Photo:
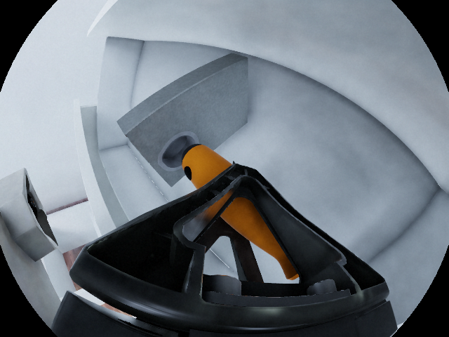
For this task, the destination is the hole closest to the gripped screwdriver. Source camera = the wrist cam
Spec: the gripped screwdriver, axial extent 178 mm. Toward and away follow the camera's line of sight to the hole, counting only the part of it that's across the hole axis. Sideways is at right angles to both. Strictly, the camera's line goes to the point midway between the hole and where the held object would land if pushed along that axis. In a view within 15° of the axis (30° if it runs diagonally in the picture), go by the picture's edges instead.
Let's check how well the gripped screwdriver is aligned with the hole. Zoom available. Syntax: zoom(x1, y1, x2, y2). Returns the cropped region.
zoom(100, 60, 300, 260)
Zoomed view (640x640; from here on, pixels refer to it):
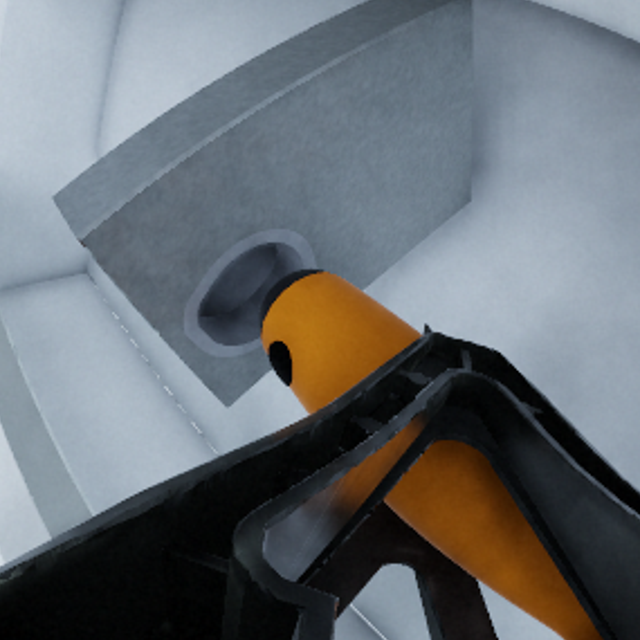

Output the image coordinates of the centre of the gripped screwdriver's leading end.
(292, 303)

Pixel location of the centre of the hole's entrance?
(255, 296)

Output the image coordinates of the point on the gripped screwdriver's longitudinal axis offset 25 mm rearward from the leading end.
(362, 373)

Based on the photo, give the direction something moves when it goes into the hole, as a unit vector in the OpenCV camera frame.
[-0.70, -0.59, 0.40]

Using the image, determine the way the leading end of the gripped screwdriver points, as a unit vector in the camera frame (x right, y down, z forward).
[-0.64, -0.57, 0.51]

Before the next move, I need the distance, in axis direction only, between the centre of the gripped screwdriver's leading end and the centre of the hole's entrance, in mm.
12

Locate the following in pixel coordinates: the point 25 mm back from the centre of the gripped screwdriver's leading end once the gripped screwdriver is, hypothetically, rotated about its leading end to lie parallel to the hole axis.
(371, 375)

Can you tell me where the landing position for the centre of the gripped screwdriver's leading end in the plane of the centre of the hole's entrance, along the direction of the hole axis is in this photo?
(261, 275)

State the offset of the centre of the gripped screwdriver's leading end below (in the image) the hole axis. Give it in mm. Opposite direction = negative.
-5

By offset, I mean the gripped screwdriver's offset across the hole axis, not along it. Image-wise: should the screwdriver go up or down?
Down

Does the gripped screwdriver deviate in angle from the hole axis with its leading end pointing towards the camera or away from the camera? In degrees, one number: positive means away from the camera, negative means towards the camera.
+7.4

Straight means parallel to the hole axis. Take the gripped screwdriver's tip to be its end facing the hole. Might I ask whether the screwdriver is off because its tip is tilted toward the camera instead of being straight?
No

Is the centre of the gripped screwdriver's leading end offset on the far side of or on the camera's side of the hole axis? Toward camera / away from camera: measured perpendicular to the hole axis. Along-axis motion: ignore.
Camera's side
